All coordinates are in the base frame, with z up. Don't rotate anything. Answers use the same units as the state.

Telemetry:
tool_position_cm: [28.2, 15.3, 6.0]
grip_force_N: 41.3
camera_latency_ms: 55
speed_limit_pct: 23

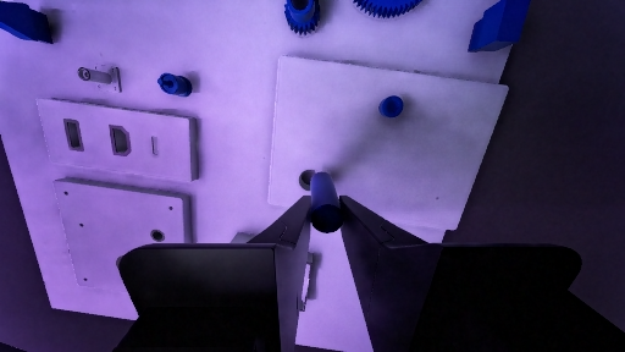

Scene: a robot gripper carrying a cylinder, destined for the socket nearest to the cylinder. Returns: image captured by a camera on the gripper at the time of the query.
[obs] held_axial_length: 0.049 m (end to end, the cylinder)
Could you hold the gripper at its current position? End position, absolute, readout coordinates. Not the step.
[28.2, 15.3, 6.0]
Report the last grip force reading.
41.3 N
